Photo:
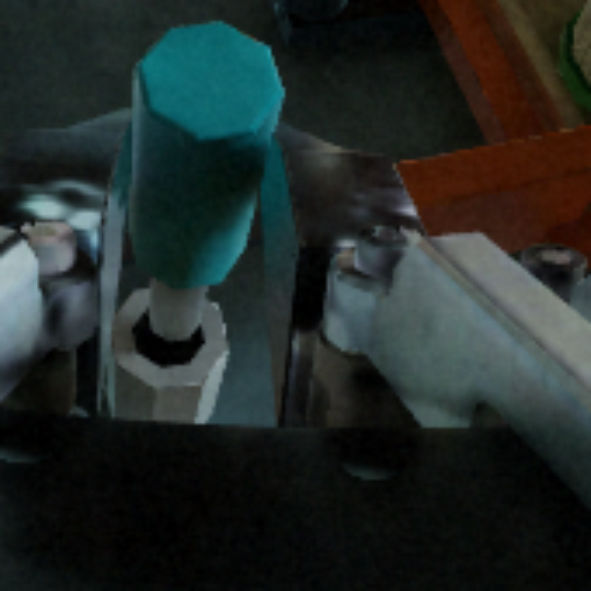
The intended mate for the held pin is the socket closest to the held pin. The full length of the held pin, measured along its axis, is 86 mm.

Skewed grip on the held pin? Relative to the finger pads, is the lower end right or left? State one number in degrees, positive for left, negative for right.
2

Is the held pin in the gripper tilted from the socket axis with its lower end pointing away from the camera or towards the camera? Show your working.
If it were straight, the held pin would be seen about 26° from end-on
It's seen about 21° from end-on
Its back end leans 26 - 21 = 5° towards the camera, so its lower end points away from the camera
Answer: away
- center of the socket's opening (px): (168, 335)
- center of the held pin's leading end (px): (172, 329)
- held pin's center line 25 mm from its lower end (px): (180, 278)
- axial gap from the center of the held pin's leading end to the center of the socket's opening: 2.0 mm
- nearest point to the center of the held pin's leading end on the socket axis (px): (168, 330)
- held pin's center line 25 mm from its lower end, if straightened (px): (181, 267)
